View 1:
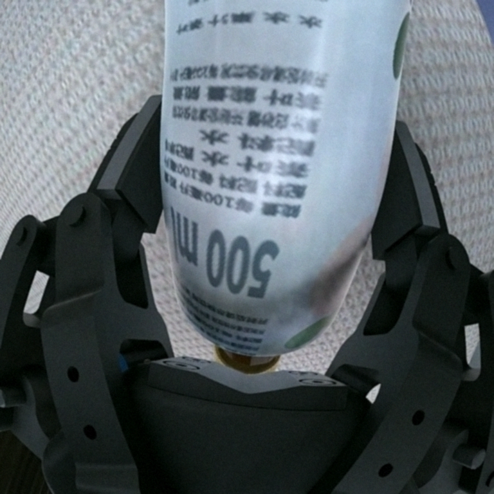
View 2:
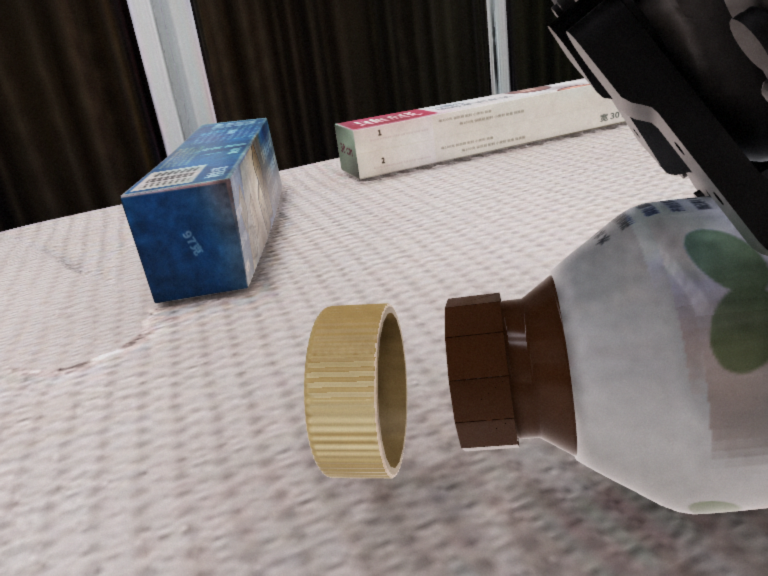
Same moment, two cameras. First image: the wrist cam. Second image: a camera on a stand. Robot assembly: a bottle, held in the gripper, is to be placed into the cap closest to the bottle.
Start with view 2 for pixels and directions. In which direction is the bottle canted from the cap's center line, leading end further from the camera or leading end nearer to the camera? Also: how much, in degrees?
1° further
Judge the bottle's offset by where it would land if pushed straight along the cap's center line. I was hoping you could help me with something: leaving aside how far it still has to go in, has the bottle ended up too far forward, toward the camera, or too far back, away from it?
forward
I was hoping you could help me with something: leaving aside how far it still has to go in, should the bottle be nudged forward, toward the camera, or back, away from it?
back
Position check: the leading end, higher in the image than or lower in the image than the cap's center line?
higher
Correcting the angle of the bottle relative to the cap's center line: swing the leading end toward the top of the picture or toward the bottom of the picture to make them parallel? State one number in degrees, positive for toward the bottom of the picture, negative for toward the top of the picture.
-4
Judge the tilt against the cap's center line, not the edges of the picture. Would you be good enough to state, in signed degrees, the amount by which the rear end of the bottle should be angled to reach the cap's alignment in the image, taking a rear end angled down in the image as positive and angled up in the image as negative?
+4°
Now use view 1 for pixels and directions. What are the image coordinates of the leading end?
(251, 335)
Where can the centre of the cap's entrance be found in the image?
(248, 344)
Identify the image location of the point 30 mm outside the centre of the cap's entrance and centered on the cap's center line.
(254, 309)
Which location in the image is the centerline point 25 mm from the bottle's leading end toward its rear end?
(256, 305)
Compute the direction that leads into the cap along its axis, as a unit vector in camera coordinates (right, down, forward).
[-0.09, 0.82, 0.57]
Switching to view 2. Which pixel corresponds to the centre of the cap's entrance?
(393, 389)
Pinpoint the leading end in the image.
(456, 374)
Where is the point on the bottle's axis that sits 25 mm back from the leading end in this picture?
(576, 362)
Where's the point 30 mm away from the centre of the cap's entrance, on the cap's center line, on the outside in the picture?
(531, 386)
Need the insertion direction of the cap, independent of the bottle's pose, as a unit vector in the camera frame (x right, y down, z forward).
[-0.98, 0.05, 0.19]
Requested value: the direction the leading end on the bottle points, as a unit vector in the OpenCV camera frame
[-0.97, 0.13, 0.20]
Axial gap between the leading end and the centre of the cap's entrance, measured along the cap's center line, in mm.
14.3 mm
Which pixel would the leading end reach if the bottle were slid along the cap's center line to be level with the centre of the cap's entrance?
(391, 375)
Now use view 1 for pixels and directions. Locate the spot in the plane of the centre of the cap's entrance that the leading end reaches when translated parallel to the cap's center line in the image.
(249, 350)
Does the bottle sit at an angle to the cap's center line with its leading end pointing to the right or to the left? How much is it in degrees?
1° right
